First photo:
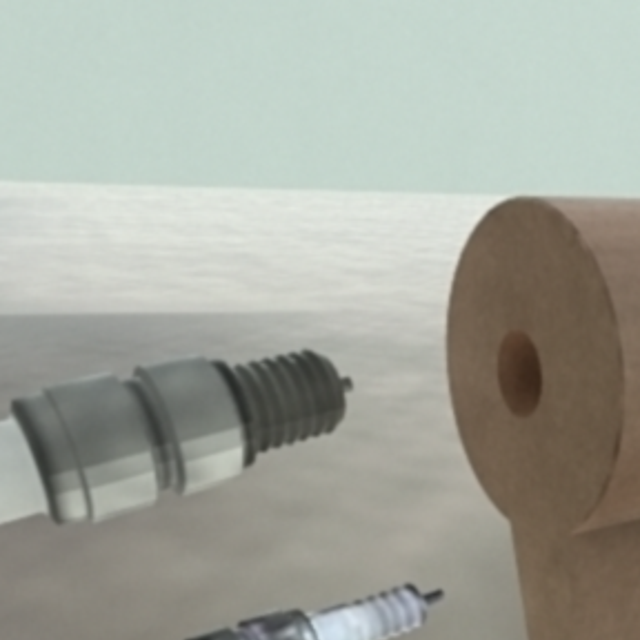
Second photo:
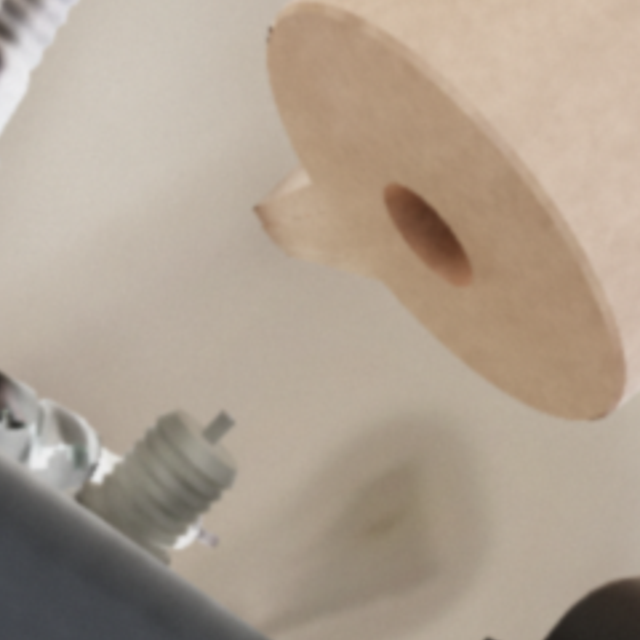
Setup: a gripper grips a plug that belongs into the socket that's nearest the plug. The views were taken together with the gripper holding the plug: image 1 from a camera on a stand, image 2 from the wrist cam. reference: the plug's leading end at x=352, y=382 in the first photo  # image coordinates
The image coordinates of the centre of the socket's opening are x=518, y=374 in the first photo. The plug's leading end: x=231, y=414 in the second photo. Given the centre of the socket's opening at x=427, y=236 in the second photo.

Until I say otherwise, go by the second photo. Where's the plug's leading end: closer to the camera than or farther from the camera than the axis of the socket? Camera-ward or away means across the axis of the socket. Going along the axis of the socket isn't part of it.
Closer
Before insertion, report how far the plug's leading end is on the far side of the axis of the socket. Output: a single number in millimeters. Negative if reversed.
-1.6
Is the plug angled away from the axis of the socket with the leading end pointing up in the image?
Yes
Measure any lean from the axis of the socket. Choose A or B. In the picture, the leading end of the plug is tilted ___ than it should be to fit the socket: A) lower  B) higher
B
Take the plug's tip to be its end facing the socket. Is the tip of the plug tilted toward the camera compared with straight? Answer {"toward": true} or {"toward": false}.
{"toward": true}
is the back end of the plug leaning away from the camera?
yes
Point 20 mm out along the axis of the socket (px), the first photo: x=413, y=385
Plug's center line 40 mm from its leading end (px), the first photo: x=79, y=452
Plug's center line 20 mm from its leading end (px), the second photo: x=124, y=526
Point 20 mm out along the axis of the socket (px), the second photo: x=294, y=358
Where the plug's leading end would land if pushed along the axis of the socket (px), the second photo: x=429, y=232
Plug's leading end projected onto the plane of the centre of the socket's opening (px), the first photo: x=516, y=366
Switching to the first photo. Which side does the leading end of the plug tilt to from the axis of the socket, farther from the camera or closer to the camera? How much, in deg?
Farther, 6°
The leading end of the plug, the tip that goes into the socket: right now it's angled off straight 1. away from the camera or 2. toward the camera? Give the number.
1
